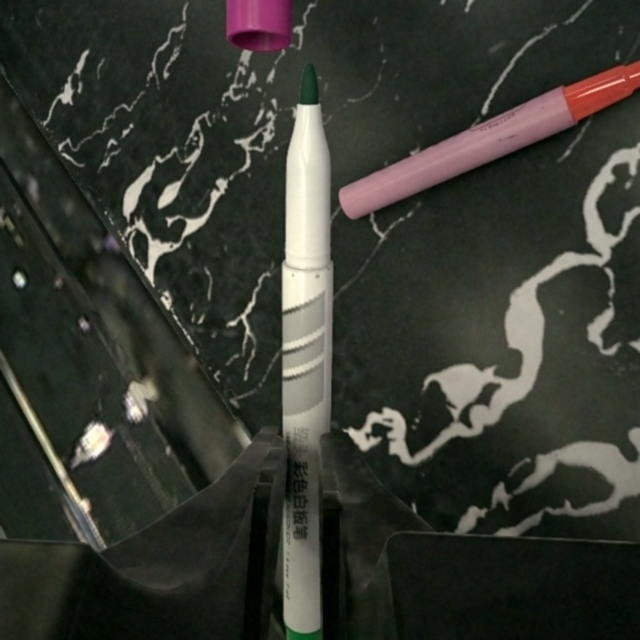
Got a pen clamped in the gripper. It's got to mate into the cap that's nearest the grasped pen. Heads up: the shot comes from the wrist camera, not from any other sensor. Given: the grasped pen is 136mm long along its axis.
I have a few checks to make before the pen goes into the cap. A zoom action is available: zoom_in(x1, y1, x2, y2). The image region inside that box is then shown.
zoom_in(180, 0, 460, 280)
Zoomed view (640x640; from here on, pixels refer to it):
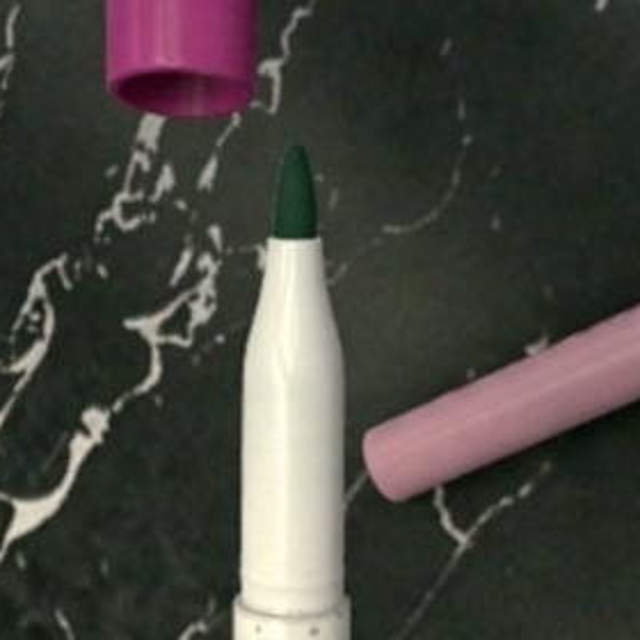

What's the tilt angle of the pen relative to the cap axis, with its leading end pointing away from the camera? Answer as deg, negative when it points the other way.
-19

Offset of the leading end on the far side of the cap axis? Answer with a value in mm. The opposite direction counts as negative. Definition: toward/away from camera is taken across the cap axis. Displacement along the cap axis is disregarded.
3.4

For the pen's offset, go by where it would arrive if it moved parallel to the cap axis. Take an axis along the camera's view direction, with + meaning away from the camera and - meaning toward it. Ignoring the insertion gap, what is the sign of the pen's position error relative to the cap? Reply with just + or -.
+

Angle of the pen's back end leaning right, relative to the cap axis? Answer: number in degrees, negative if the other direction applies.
1

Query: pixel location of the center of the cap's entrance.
(181, 94)

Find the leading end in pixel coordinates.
(295, 143)

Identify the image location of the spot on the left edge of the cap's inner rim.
(117, 92)

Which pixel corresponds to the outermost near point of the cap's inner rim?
(179, 71)

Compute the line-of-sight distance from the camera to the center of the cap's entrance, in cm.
12.1 cm

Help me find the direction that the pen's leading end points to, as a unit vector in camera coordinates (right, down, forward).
[0.01, -0.92, -0.39]

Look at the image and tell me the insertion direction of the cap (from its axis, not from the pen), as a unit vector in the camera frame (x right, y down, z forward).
[0.02, -1.00, -0.07]

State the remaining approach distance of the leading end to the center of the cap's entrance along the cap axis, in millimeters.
2.1 mm

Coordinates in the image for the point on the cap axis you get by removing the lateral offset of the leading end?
(181, 124)

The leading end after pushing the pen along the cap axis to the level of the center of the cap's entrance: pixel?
(296, 114)
